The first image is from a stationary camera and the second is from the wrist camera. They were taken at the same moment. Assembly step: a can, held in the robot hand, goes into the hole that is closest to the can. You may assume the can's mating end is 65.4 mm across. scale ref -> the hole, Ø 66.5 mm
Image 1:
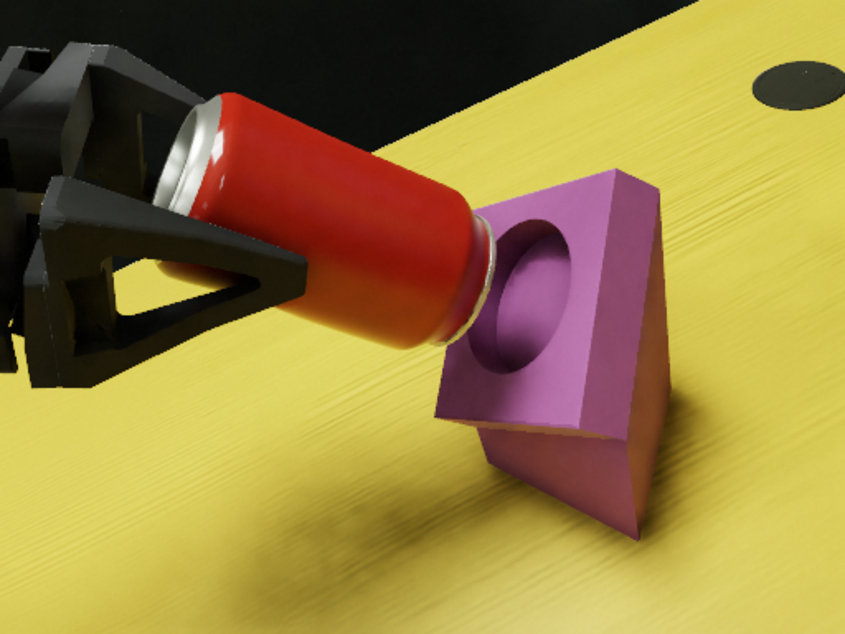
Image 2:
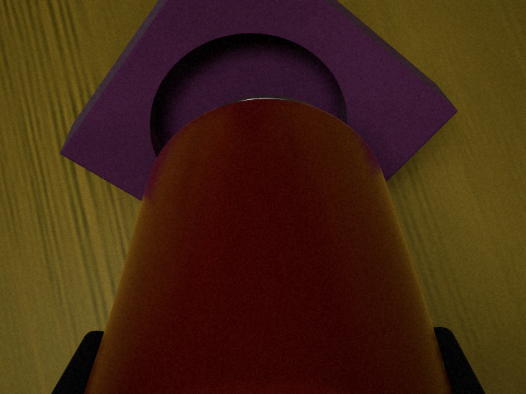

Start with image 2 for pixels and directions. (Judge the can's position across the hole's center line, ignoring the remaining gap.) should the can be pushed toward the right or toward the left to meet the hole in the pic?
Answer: toward the left
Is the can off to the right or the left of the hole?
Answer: It's off to the right.
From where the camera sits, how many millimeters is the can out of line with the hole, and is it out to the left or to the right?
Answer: 3.0 mm, to the right
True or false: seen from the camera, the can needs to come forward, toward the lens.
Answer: True
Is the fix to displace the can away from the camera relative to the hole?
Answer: No
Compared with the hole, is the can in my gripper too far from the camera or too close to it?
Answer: It's too far from the camera.
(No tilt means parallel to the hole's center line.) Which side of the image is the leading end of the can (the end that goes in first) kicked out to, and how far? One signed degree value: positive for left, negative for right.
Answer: -4°
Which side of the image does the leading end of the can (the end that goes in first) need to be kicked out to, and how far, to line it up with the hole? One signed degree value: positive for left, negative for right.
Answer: 4°
